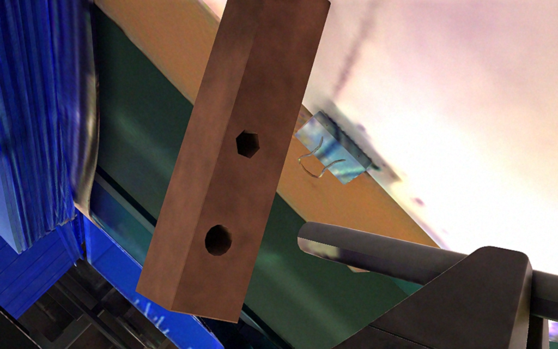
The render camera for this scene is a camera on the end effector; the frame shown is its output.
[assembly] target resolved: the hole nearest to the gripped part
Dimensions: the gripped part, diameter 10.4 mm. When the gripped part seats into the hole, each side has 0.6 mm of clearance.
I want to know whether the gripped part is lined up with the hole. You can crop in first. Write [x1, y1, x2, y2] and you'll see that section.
[160, 60, 440, 340]
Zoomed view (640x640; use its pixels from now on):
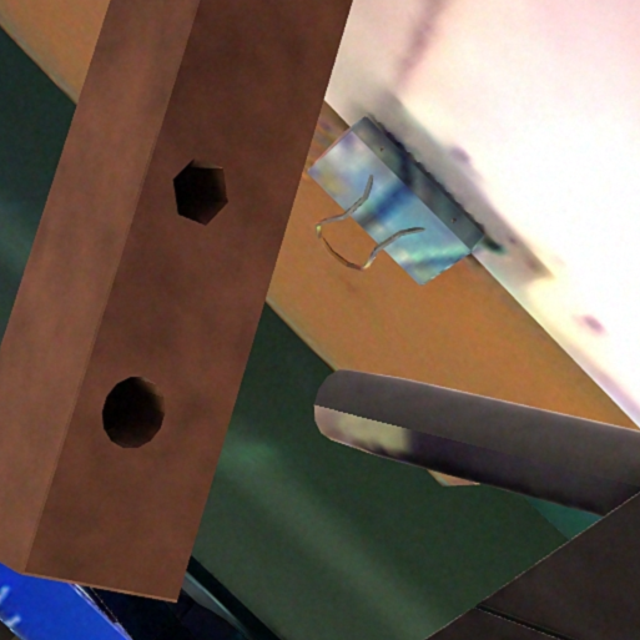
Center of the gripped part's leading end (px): (334, 403)
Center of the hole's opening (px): (134, 412)
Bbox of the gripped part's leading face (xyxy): [308, 368, 360, 438]
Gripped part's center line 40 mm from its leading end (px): (580, 463)
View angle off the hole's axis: 32°
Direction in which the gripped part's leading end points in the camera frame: [-0.64, -0.08, 0.76]
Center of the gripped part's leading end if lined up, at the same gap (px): (303, 466)
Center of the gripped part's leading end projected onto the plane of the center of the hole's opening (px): (161, 360)
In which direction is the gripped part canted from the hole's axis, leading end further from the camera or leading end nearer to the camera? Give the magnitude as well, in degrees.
Nearer, 3°
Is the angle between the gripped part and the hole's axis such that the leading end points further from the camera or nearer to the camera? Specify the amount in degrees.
Nearer, 3°
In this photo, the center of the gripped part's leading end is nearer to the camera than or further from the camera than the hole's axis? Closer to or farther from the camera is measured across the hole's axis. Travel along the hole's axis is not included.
Further
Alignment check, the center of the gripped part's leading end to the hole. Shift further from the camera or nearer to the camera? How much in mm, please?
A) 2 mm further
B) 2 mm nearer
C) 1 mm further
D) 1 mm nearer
B
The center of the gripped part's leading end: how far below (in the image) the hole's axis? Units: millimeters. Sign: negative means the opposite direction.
-9
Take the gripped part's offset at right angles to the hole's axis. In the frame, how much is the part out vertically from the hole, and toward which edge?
9 mm, toward the top edge
